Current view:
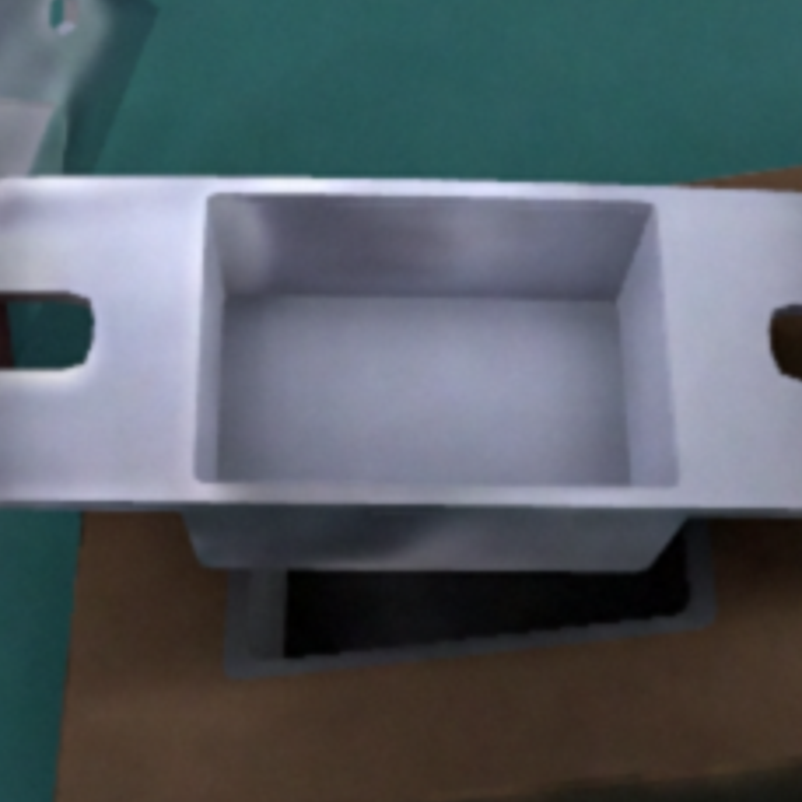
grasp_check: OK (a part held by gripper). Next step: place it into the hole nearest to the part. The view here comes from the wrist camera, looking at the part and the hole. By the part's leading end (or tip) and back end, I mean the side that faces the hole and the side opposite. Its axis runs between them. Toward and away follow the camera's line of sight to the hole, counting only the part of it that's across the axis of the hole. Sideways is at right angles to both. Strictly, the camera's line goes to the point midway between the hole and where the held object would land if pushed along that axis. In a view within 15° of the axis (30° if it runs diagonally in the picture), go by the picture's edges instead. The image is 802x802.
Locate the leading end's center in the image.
(423, 428)

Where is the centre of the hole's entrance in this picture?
(460, 496)

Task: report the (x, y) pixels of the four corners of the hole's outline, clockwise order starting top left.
(260, 394), (666, 335), (690, 613), (245, 662)

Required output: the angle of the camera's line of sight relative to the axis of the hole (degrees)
33

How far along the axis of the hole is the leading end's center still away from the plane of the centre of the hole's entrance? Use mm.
11.1 mm

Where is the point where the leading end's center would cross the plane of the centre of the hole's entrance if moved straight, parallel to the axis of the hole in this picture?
(458, 500)

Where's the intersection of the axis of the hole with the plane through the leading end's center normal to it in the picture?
(425, 423)

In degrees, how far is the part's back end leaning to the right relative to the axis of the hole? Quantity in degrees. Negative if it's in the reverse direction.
+14

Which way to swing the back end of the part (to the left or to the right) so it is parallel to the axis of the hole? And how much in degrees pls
14° left

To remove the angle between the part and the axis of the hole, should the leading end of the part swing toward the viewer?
Yes

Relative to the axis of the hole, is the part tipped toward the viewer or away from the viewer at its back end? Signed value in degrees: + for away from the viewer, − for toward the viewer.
-13

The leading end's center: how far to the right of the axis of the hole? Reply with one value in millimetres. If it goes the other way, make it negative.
-0.3

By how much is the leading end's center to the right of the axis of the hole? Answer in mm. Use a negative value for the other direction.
-0.3

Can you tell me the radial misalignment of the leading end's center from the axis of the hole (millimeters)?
0.5
